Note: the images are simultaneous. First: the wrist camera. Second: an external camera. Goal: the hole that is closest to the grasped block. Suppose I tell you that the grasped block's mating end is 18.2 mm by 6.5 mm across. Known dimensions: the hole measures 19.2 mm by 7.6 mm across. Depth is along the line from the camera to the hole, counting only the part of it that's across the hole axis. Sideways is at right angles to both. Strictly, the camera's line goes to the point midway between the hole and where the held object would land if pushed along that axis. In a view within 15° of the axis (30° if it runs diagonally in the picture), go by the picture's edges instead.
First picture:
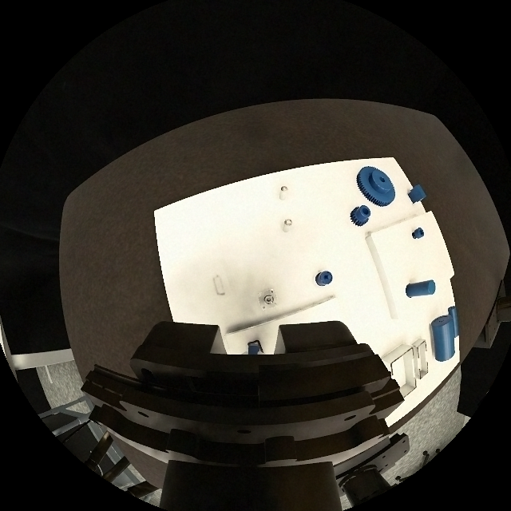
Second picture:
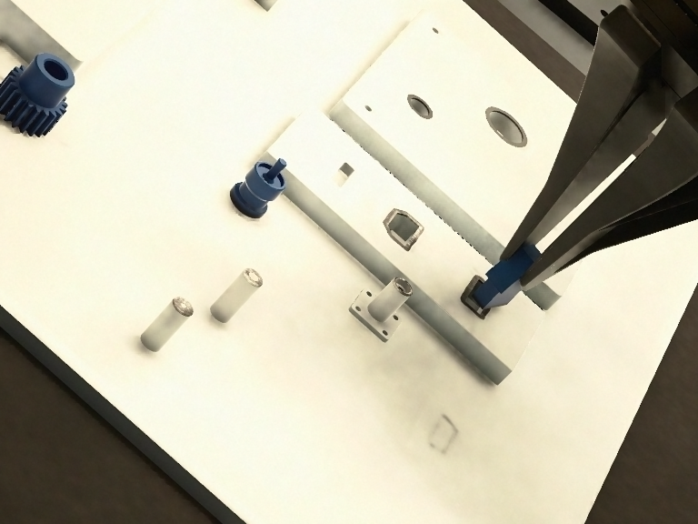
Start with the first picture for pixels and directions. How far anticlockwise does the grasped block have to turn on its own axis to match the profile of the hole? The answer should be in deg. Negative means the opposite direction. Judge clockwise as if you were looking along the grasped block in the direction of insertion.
23
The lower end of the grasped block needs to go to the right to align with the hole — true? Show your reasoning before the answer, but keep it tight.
Leading end at (253, 352), hole at (256, 352)
Gap along the axis ≈ 2.2 mm
Pushed straight in, it lands at (253, 351)
Its miss has a component of 3.7 px to the left
Scale that way ≈ 1.07 px/mm
Offset = 3.7 / 1.07 = 3.5 mm
Answer: yes
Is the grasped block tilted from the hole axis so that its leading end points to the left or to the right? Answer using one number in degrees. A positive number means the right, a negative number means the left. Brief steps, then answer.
Leading end at (253, 352)
10 mm back along its center line: (253, 356)
If it were straight, that would be at (252, 355)
The difference has a component of 0.3 px to the right
At about 1.14 px/mm, that's 0.3 / 1.14 = 0.3 mm
Its tail end leans asin(0.3 / 10) = 2° that way, so its leading end points to the left
Answer: -2
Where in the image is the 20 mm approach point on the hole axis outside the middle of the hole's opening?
(256, 358)
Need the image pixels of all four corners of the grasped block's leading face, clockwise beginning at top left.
(250, 343), (257, 343), (255, 361), (248, 360)
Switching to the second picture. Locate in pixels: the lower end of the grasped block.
(489, 300)
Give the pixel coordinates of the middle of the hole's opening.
(479, 296)
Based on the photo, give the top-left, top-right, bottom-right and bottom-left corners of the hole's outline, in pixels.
(478, 278), (494, 292), (480, 315), (464, 300)
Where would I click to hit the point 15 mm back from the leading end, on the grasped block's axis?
(515, 272)
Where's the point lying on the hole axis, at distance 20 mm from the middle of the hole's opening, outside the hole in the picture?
(514, 261)
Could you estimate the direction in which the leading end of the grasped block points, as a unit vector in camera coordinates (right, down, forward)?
[-0.61, 0.66, 0.44]
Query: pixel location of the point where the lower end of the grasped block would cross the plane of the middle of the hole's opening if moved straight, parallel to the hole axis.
(485, 304)
